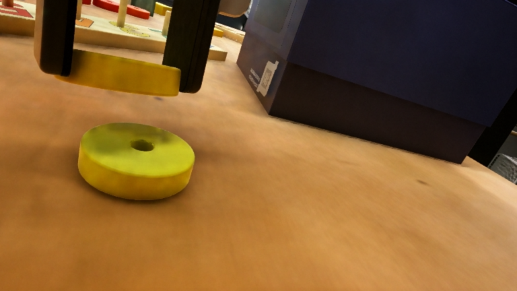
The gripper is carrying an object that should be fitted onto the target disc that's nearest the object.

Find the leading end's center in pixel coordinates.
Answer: [120, 87]
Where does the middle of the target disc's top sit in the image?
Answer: [142, 145]
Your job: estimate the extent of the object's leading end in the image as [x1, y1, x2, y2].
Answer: [53, 77, 177, 97]
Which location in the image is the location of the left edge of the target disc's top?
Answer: [81, 135]
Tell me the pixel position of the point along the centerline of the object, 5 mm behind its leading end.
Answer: [122, 72]
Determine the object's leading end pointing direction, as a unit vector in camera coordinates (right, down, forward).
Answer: [-0.17, 0.97, 0.18]
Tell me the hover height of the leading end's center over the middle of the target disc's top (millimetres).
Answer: 15 mm
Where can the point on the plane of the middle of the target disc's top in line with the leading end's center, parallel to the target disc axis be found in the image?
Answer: [113, 129]
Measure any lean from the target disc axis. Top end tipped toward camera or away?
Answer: away
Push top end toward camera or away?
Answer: toward
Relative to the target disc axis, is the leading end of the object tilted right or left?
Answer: right
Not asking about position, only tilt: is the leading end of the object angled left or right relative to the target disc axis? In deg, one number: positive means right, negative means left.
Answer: 4
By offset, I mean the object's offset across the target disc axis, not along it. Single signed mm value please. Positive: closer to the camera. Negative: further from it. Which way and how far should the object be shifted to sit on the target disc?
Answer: 8
